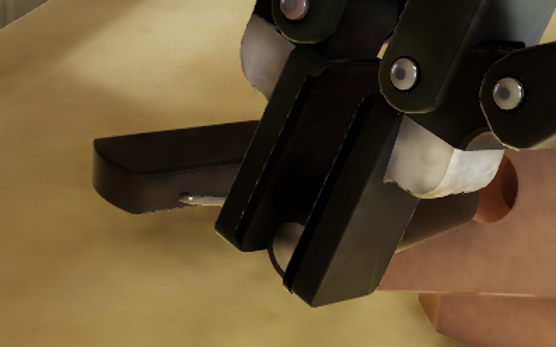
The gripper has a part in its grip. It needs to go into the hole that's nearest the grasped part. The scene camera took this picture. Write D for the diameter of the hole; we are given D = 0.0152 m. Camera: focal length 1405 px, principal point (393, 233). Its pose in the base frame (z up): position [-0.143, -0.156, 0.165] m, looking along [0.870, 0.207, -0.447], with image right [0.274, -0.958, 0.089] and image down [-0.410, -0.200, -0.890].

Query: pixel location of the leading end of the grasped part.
(455, 190)
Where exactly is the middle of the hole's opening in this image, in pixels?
(485, 185)
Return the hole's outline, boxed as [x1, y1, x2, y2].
[454, 147, 517, 223]
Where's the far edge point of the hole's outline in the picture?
(454, 186)
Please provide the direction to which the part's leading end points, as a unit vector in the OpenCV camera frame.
[0.59, -0.23, 0.77]
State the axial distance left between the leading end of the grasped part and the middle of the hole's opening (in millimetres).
0.8
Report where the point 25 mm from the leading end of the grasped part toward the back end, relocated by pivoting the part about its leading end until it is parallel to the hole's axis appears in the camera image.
(379, 194)
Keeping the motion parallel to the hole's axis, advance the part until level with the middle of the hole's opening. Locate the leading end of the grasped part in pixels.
(457, 190)
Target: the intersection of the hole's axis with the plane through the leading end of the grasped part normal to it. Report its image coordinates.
(483, 185)
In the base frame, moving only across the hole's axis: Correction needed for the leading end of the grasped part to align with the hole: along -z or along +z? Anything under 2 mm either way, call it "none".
+z
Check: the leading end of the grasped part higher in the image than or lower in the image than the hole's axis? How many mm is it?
0.8 mm lower
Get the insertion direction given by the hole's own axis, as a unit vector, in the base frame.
[0.88, -0.41, -0.25]
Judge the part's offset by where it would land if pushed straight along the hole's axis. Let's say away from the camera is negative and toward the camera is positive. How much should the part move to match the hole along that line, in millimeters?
+6.8 mm
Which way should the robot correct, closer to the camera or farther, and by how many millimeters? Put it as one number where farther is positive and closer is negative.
-6.8 mm
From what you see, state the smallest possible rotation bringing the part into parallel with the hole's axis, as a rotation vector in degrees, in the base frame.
[3, 9, -4]
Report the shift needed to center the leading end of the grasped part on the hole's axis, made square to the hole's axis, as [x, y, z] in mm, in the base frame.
[-1.8, -5.8, 3.1]
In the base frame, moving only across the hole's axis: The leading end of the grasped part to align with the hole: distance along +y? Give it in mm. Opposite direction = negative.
-5.8
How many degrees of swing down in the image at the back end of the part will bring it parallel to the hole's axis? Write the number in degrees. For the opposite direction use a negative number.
-10
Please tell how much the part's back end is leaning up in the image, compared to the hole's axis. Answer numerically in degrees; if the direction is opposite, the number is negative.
-10
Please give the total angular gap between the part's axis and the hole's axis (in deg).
10
